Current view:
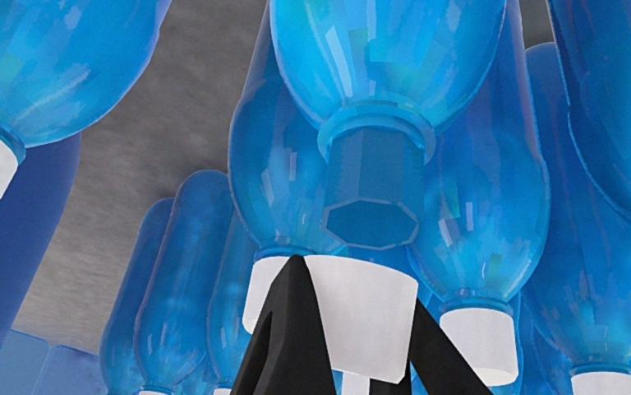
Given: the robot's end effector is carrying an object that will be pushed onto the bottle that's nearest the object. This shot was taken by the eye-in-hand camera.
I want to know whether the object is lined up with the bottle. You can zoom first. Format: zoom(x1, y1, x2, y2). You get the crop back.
zoom(260, 140, 510, 390)
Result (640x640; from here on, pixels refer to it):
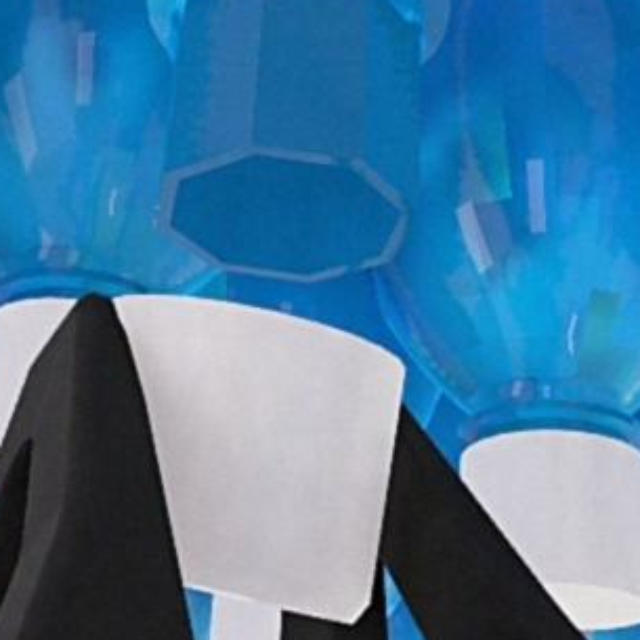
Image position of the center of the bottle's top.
(282, 219)
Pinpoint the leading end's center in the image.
(250, 341)
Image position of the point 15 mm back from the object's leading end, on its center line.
(221, 492)
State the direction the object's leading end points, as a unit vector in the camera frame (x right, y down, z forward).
[0.22, -0.92, 0.32]
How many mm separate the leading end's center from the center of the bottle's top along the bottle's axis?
6.7 mm
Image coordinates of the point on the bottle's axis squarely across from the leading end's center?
(278, 282)
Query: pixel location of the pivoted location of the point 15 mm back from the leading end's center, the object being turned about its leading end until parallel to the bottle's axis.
(239, 487)
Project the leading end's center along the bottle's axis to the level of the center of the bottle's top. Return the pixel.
(255, 281)
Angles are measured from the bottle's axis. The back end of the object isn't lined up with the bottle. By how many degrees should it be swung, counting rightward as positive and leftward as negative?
+7°
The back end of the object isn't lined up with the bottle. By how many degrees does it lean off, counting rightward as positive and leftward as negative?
-7°
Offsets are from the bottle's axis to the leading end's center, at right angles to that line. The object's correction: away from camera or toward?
Toward the camera.
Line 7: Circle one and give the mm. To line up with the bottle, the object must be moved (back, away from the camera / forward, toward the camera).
Forward, toward the camera, 13.1 mm
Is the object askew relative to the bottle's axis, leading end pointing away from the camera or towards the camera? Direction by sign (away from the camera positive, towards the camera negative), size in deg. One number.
-13
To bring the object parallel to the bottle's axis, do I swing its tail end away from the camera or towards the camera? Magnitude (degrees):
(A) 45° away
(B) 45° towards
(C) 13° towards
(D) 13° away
C
